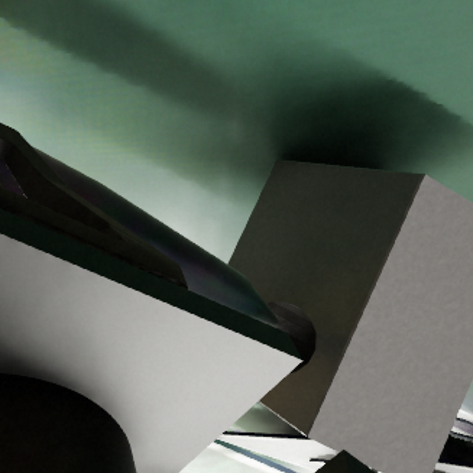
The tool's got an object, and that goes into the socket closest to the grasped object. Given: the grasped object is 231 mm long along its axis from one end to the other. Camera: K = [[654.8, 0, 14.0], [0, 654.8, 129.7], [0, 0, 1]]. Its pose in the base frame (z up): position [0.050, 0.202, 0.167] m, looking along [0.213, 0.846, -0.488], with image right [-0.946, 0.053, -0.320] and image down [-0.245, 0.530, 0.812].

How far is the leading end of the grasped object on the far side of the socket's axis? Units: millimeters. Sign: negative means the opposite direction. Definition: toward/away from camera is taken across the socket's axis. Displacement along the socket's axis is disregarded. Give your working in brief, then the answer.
Leading end at (270,320), socket at (276,336)
Gap along the axis ≈ 6.6 mm
Pushed straight in, it lands at (285,327)
Its miss has a component of 4.4 px closer to the camera
Scale that way ≈ 1.94 px/mm
Offset = 4.4 / 1.94 = 2.3 mm
Answer: -2.3

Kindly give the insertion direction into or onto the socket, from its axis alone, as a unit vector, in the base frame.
[-0.89, 0.46, 0.00]

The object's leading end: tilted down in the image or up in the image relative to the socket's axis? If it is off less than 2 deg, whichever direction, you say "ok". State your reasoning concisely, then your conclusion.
Leading end at (270,320)
50 mm back along its center line: (153,259)
If it were straight, that would be at (154,260)
The difference has a component of 1.0 px up in the image
At about 2.96 px/mm, that's 1.0 / 2.96 = 0.3 mm
Its tail end leans asin(0.3 / 50) = 0° that way
Answer: ok

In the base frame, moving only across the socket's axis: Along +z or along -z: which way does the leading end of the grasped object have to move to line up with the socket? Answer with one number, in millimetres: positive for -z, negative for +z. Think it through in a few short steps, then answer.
Move down in the image ≈ 4.3 mm, along [0.19, 0.37, 0.91]
Move farther from the camera ≈ 2.3 mm, along [0.42, 0.81, -0.42]
z: 4.3 × 0.91 + 2.3 × -0.42 = 2.9 mm
Answer: -2.9

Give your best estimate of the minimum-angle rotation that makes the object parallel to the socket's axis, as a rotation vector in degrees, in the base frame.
[0, -1, -1]

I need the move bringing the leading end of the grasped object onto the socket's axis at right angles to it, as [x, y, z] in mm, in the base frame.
[1.8, 3.4, 2.9]

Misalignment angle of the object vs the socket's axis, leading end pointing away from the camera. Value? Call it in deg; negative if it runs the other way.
-1

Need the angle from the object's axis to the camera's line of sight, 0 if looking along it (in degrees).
54 deg

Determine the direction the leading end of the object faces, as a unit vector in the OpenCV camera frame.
[0.87, 0.47, 0.18]
